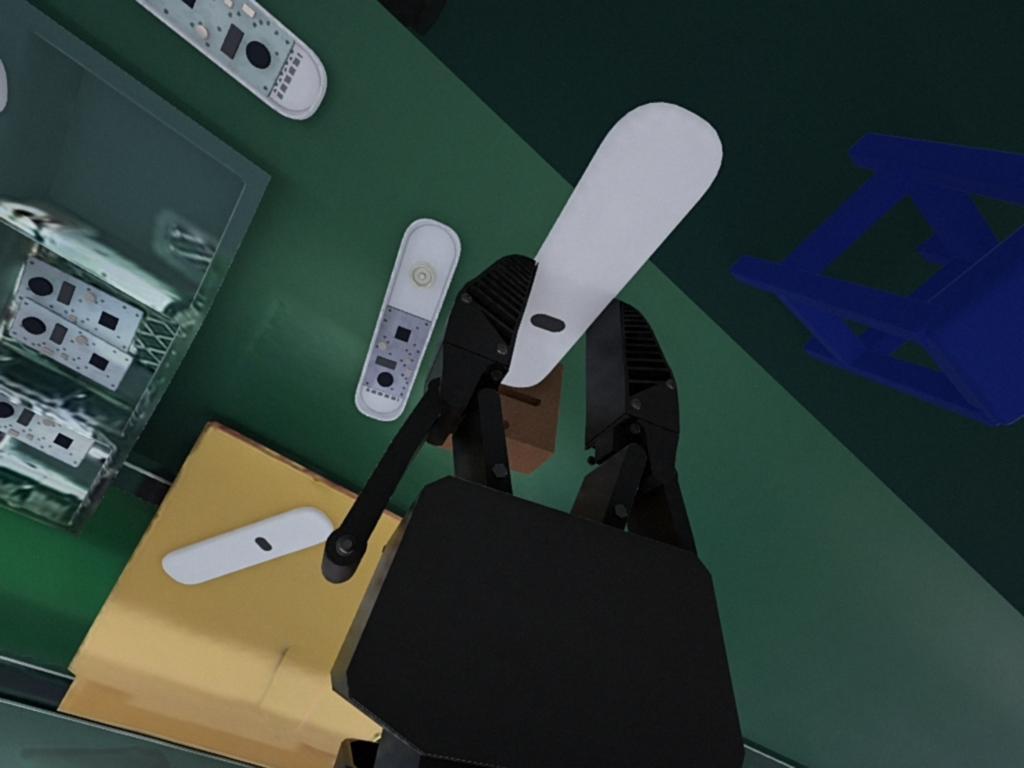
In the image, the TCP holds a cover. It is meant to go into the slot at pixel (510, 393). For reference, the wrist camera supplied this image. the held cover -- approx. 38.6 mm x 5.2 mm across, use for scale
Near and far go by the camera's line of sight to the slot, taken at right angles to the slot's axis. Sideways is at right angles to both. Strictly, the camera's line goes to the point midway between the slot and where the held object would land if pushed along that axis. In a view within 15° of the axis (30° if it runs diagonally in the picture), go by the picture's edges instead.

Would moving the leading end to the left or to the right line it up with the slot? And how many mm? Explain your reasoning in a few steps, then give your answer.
Leading end at (502, 381), slot at (510, 393)
Gap along the axis ≈ 3.9 mm
Pushed straight in, it lands at (499, 385)
Its miss has a component of 12.9 px to the left
Scale that way ≈ 1.74 px/mm
Offset = 12.9 / 1.74 = 7.4 mm
Answer: Right, 7.4 mm
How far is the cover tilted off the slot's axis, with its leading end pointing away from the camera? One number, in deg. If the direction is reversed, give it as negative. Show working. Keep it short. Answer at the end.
Leading end at (502, 381)
50 mm back along its center line: (539, 330)
If it were straight, that would be at (539, 329)
The difference has a component of 0.3 px nearer to the camera
At about 1.46 px/mm, that's 0.3 / 1.46 = 0.2 mm
Its rear end leans asin(0.2 / 50) = 0° that way
Answer: 0
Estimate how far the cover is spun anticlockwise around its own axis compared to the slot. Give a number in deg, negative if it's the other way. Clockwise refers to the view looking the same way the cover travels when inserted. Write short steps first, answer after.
Across its leading end, its midline runs from (485, 377) to (518, 386)
Matched to the slot, that would run from (485, 375) to (518, 387)
So it's rolled about 5° anticlockwise
Answer: 5
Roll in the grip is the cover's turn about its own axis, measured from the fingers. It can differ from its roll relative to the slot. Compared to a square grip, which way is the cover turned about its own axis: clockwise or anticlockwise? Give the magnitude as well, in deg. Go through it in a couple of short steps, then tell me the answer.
Across its leading end, its midline runs from (485, 377) to (518, 386)
Square in the fingers, that would run from (485, 375) to (518, 388)
So it's rolled about 6° anticlockwise
Answer: Anticlockwise, 6 degrees
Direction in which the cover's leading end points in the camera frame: [-0.38, 0.49, 0.79]
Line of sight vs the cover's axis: 38 degrees
